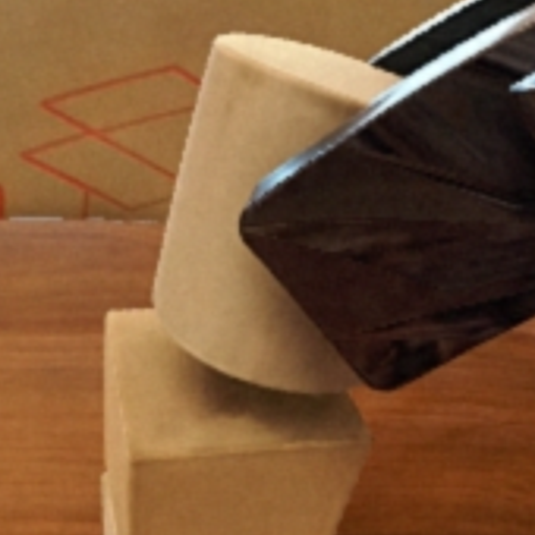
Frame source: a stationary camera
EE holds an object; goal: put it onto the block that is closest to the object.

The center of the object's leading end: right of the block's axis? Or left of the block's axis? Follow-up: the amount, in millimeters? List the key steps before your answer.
Lower end at (271, 317), block at (230, 366)
Gap along the axis ≈ 7.9 mm
Pushed straight on, it lands at (260, 368)
Its miss has a component of 29.9 px right
Scale that way ≈ 7.95 px/mm
Offset = 29.9 / 7.95 = 3.8 mm
=> right, 3.8 mm
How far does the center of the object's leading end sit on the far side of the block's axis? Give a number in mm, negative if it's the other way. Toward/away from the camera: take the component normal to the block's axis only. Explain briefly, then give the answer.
Lower end at (271, 317), block at (230, 366)
Gap along the axis ≈ 7.9 mm
Pushed straight on, it lands at (260, 368)
Its miss has a component of 3.7 px away from the camera
Scale that way ≈ 4.77 px/mm
Offset = 3.7 / 4.77 = 0.8 mm
=> 0.8
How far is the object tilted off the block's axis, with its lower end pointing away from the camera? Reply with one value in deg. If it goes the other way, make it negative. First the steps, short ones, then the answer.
If it were straight, the object would be seen about 58° from end-on
It's seen about 59° from end-on
Its top leans 59 - 58 = 1° away from the camera, so its lower end points towards the camera
=> -1
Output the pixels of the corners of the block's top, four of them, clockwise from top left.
(104, 308), (304, 304), (378, 440), (126, 460)
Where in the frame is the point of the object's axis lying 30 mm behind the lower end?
(361, 77)
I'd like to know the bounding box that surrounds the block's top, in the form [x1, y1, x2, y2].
[104, 304, 378, 460]
